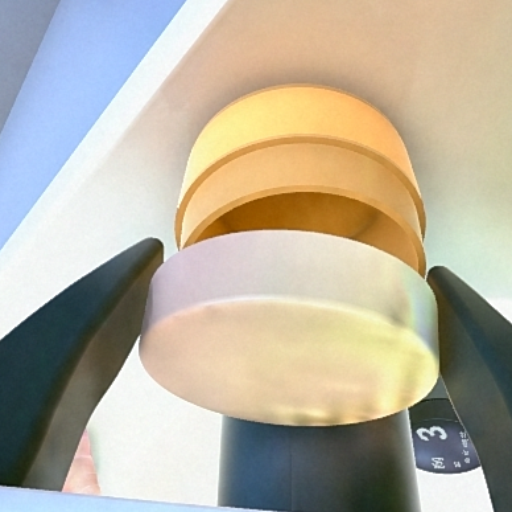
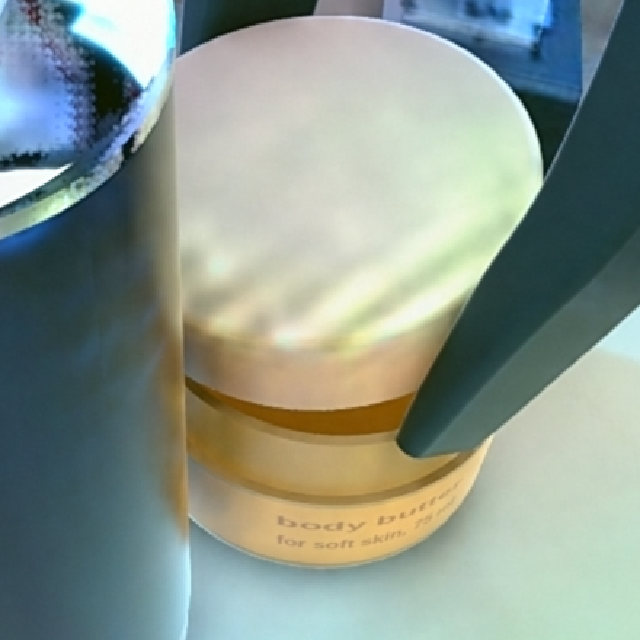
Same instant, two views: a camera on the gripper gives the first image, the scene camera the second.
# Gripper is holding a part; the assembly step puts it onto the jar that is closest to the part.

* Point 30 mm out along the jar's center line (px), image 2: (346, 170)
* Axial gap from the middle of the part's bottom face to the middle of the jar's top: 12 mm
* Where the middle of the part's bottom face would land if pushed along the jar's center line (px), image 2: (327, 282)

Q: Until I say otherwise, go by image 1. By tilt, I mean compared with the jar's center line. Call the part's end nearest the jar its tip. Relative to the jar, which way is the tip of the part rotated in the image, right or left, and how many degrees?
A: Right, 5.1 degrees

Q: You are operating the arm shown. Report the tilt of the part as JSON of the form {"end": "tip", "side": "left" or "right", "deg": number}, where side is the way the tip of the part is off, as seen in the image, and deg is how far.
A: {"end": "tip", "side": "right", "deg": 5.1}
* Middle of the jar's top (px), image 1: (301, 280)
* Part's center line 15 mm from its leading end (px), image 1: (287, 367)

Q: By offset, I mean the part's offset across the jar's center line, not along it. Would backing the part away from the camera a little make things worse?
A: No
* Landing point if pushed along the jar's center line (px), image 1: (291, 278)

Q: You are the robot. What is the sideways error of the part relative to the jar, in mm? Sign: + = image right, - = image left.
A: -3 mm

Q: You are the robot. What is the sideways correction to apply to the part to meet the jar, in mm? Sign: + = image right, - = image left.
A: +3 mm
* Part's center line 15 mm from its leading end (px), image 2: (319, 175)
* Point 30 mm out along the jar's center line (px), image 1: (305, 374)
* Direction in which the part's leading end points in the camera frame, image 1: [0.07, -0.88, 0.47]

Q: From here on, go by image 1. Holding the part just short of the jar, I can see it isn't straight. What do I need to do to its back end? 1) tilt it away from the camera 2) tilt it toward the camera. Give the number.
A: 2

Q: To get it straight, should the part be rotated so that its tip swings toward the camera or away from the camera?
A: Away from the camera
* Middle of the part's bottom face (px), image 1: (291, 313)
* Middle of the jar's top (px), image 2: (332, 294)
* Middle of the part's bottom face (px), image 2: (331, 237)

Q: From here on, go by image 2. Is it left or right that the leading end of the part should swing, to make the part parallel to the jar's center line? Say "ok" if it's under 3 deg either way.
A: Left

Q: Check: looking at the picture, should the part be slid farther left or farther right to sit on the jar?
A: Farther right

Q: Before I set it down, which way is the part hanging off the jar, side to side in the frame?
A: Left
